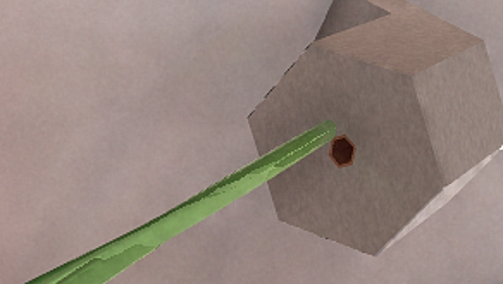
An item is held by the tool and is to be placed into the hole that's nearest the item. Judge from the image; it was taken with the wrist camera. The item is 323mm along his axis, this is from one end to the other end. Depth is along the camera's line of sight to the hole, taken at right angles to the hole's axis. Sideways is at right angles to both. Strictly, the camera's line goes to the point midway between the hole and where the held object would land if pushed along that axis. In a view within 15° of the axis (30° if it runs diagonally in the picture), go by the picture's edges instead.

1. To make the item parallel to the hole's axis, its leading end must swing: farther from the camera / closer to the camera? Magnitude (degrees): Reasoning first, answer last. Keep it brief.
If it were straight, the item would be seen about 30° from end-on
It's seen about 24° from end-on
Its back end leans 30 - 24 = 6° closer to the camera, so its leading end points farther from the camera
=> Closer, 6°
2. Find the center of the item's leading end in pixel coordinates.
(329, 129)
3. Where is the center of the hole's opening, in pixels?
(342, 151)
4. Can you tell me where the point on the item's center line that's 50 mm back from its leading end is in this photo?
(199, 202)
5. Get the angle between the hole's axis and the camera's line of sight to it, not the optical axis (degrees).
30°
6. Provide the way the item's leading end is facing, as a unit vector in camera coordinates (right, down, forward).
[0.35, -0.18, 0.92]
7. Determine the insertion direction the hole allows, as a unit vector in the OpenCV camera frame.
[0.44, -0.20, 0.87]
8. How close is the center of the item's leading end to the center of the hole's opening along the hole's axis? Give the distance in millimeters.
0.9 mm
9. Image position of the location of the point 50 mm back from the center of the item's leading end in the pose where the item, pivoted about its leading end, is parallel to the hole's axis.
(168, 210)
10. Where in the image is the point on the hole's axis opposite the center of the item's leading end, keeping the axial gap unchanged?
(340, 152)
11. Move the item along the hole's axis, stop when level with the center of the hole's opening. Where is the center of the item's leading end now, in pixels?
(331, 127)
